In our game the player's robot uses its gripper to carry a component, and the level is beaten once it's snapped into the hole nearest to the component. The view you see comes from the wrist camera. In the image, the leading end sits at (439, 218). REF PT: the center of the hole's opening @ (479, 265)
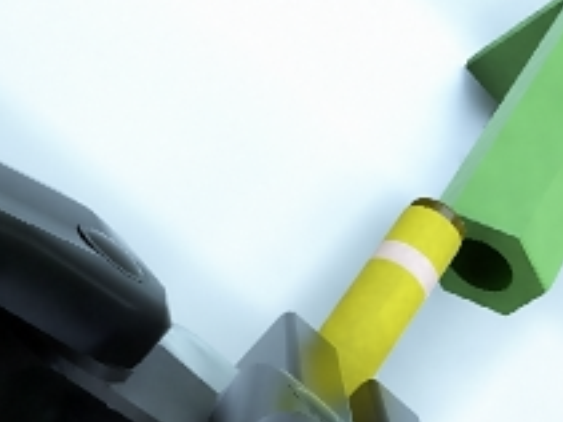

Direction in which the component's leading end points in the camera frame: [0.53, -0.66, 0.53]
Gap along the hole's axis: 2.4 mm
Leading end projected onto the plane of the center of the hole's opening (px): (447, 205)
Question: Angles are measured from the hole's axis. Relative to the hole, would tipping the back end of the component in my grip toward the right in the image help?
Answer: Yes
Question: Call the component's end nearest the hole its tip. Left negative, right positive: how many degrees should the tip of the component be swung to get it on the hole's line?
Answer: -2°
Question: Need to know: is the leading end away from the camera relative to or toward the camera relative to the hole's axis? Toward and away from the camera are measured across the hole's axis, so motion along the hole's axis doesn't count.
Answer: Toward
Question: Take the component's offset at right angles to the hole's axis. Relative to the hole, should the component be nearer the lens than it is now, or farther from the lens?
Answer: Farther
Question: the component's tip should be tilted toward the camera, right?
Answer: no
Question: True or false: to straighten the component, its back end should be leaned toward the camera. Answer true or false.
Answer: true
